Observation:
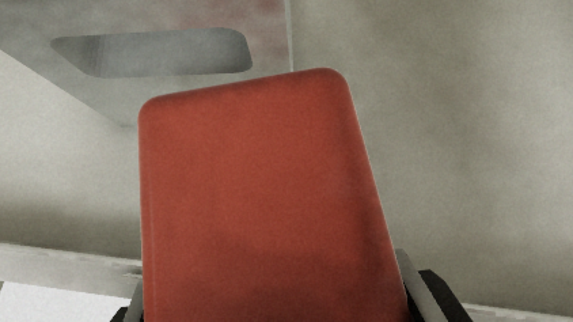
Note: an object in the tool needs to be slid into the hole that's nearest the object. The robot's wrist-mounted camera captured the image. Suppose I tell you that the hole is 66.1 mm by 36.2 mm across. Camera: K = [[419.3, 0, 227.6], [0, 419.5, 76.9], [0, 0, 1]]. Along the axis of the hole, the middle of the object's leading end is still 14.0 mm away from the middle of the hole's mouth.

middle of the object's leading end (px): [241, 94]
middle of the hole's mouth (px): [155, 56]
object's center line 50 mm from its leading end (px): [266, 257]
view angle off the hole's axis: 66°
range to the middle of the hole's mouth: 14.9 cm
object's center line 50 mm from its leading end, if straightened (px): [239, 259]
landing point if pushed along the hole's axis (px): [242, 56]
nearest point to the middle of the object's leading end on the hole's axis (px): [151, 94]
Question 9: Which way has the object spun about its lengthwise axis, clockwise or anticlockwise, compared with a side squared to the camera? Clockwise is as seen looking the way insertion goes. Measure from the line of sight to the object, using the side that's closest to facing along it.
anticlockwise
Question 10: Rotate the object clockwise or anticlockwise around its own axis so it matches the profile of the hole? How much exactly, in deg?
anticlockwise, 1°
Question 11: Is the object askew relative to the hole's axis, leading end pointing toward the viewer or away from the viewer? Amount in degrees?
away, 5°
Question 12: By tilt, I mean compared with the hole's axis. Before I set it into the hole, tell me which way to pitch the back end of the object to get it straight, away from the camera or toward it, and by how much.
Away from the camera by 5°
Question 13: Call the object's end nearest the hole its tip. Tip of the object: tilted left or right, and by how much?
Left by 8°
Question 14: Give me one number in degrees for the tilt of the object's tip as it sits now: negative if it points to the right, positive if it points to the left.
+8°
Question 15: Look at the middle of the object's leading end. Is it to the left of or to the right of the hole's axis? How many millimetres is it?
right, 29.9 mm
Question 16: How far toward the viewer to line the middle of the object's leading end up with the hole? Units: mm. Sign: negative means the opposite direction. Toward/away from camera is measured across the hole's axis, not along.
-4.8
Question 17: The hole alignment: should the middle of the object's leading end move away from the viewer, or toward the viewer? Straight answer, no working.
away
